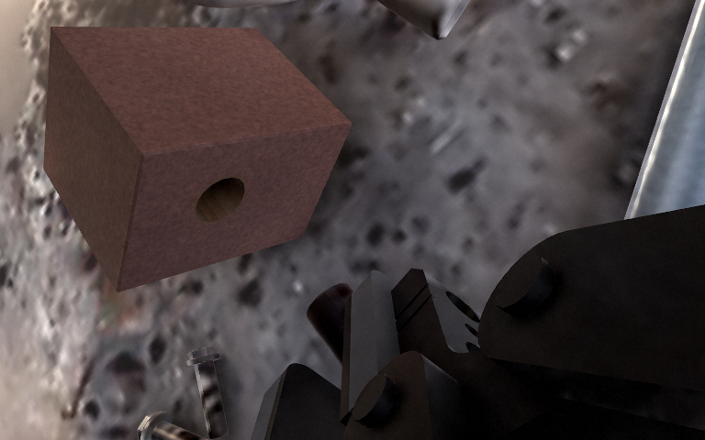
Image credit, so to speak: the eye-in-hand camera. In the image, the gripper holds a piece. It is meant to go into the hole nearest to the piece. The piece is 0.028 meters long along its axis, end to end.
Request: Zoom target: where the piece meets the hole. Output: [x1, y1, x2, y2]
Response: [120, 100, 350, 330]
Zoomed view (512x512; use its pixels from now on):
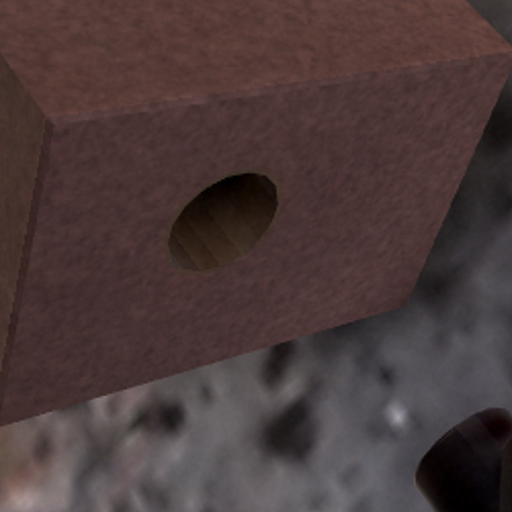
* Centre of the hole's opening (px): (224, 223)
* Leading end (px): (460, 446)
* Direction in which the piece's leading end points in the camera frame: [-0.59, -0.69, 0.42]
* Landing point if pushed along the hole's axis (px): (278, 218)
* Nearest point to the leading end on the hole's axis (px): (408, 461)

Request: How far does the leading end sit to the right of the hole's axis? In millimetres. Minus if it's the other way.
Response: 4.2

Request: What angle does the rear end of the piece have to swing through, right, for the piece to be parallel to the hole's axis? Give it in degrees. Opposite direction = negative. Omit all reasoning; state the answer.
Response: 1

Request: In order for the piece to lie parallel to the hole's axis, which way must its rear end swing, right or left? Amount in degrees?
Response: Right, 1 degree

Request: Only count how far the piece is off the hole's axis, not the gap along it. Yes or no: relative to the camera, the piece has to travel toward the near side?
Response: Yes

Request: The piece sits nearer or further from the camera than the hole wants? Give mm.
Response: Further, 4.7 mm.
